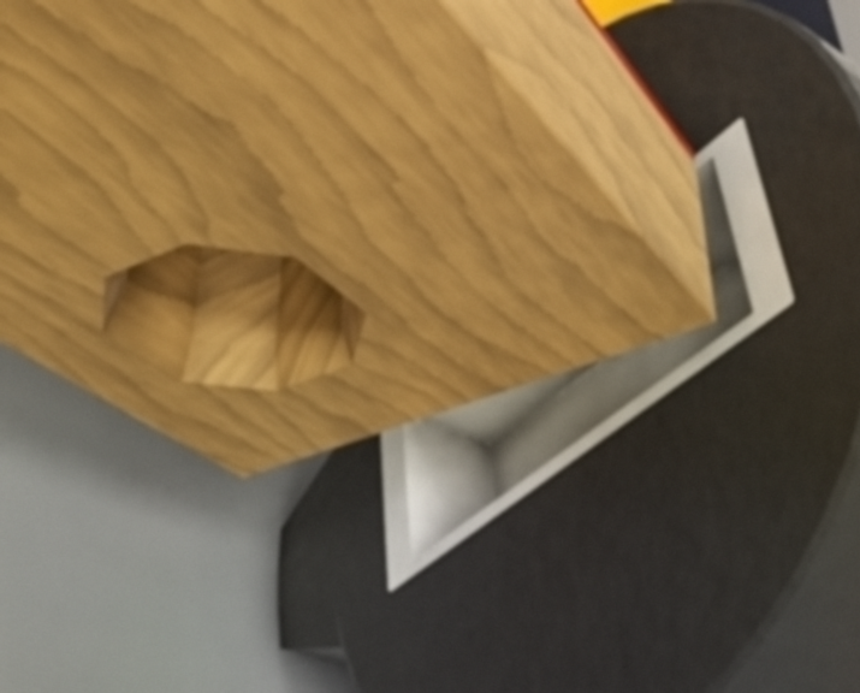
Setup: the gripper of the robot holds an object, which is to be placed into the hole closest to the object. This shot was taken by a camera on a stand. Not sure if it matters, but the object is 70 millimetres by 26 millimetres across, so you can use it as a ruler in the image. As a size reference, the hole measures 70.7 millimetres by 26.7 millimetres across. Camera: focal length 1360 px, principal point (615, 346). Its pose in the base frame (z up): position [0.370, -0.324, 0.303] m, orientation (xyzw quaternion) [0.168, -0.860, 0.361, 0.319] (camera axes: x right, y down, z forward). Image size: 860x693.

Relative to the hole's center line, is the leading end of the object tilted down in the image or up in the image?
down

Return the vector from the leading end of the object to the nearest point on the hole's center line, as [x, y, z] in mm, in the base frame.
[0.3, -1.2, -3.4]

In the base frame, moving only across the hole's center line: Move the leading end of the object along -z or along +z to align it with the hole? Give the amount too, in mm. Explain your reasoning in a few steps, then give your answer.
Move down in the image ≈ 1.6 mm, along [-0.19, 0.68, -0.71]
Move farther from the camera ≈ 3.3 mm, along [0.19, -0.69, -0.70]
z: 1.6 × -0.71 + 3.3 × -0.7 = -3.4 mm
Final answer: 3.4 mm -z

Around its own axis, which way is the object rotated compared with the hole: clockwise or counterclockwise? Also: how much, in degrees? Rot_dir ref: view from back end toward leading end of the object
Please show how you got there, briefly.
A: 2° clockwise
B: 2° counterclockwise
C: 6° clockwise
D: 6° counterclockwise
Across its leading end, its midline runs from (249, 395) to (705, 234)
Matched to the hole, that would run from (248, 417) to (700, 211)
So it's rolled about 6° clockwise
Final answer: C

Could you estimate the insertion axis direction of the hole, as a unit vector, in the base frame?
[-0.96, -0.27, 0.00]

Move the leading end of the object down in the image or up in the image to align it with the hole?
down

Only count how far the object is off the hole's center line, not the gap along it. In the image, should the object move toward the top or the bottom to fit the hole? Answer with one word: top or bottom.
bottom

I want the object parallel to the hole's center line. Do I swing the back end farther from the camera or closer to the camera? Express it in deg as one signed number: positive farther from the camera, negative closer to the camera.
16

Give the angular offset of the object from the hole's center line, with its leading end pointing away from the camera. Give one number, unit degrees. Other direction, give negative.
16

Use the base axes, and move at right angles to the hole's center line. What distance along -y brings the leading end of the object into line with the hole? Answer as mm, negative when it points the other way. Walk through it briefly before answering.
Move down in the image ≈ 1.6 mm, along [-0.19, 0.68, -0.71]
Move farther from the camera ≈ 3.3 mm, along [0.19, -0.69, -0.70]
y: 1.6 × 0.68 + 3.3 × -0.69 = -1.2 mm
Final answer: 1.2

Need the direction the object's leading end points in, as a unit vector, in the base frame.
[-0.90, -0.28, -0.34]

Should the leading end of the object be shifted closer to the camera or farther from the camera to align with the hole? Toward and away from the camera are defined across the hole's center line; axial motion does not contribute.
farther

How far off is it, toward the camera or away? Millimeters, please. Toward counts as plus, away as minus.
+3.3 mm

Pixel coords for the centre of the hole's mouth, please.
(553, 370)

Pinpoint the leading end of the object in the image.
(461, 320)

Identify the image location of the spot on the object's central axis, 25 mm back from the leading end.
(346, 221)

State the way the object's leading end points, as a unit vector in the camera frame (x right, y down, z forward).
[0.45, 0.45, 0.77]

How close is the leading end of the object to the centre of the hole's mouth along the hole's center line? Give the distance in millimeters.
19.1 mm
